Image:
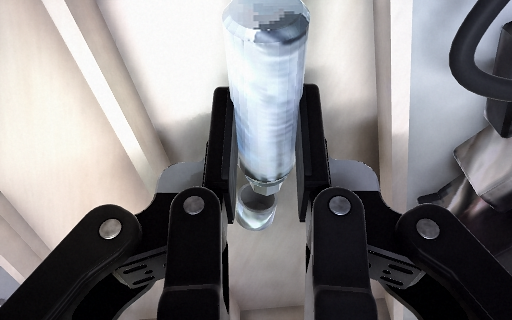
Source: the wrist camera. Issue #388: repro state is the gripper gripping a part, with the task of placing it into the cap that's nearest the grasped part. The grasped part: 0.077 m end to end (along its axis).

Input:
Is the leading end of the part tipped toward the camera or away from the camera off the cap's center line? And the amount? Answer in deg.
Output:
away, 13°
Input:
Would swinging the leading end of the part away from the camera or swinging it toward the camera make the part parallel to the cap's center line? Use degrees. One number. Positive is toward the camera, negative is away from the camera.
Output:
13
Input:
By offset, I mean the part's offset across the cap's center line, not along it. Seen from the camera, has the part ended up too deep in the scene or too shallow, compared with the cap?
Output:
Too shallow
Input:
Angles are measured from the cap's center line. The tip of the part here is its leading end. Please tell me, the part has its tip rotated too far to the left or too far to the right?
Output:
Too far to the right.
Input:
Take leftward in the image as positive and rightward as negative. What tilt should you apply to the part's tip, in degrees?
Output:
7°
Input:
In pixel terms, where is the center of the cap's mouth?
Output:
[257, 197]
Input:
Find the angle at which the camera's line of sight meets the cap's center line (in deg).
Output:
42°
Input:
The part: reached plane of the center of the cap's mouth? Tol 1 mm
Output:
no
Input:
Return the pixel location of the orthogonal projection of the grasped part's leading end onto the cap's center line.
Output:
[262, 175]
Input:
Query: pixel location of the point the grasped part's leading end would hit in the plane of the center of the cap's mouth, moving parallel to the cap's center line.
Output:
[261, 203]
